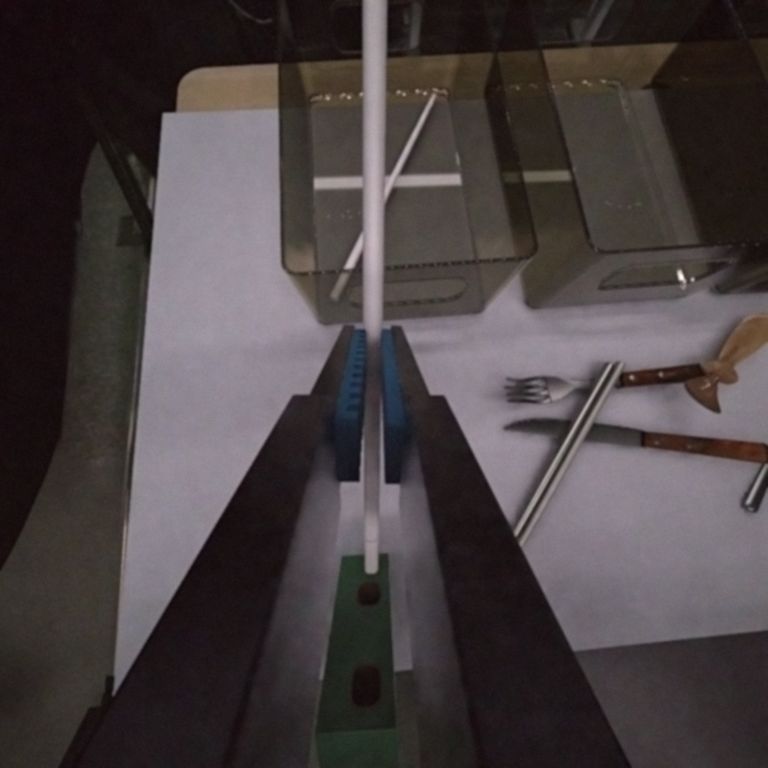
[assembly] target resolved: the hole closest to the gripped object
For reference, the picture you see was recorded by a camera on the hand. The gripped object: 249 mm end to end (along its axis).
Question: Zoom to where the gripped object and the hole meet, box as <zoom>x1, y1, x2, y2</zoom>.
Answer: <zoom>290, 510, 430, 650</zoom>
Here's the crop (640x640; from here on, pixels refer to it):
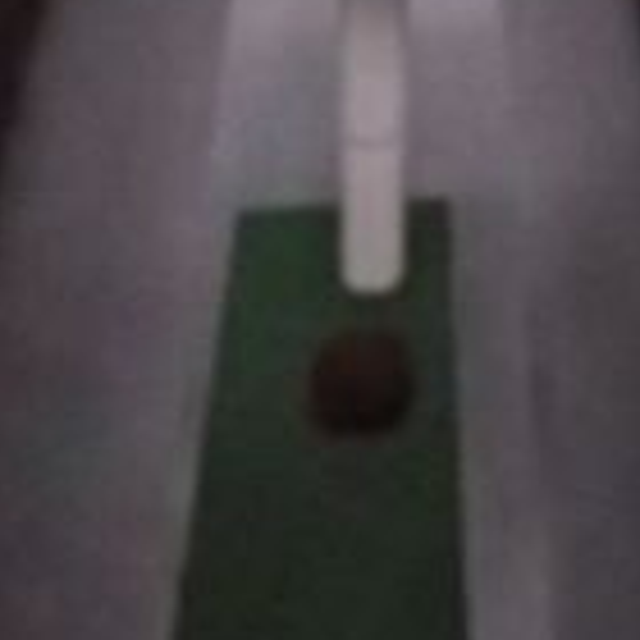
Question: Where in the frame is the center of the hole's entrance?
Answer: [361, 382]
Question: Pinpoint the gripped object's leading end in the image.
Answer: [372, 262]
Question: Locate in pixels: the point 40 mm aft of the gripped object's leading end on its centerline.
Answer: [373, 25]
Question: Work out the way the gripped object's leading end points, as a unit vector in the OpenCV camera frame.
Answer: [-0.02, 0.91, 0.42]
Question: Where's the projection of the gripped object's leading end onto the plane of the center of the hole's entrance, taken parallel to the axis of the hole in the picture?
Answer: [380, 367]
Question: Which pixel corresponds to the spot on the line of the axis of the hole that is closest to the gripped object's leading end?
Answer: [353, 276]
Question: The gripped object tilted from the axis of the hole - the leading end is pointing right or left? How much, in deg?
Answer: left, 2.8 degrees
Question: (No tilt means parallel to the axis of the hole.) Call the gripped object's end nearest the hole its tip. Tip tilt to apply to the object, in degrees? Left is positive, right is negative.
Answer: -2.8°
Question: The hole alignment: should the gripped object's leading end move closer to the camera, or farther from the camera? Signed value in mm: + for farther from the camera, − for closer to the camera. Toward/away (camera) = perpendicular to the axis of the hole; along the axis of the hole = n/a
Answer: -1.4
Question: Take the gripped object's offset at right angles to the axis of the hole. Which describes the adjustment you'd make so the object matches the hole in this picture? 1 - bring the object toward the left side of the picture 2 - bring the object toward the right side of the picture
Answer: 1
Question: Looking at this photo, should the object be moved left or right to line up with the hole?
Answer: It should be moved left.
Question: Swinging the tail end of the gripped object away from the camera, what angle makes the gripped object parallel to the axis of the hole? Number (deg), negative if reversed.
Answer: 11.4
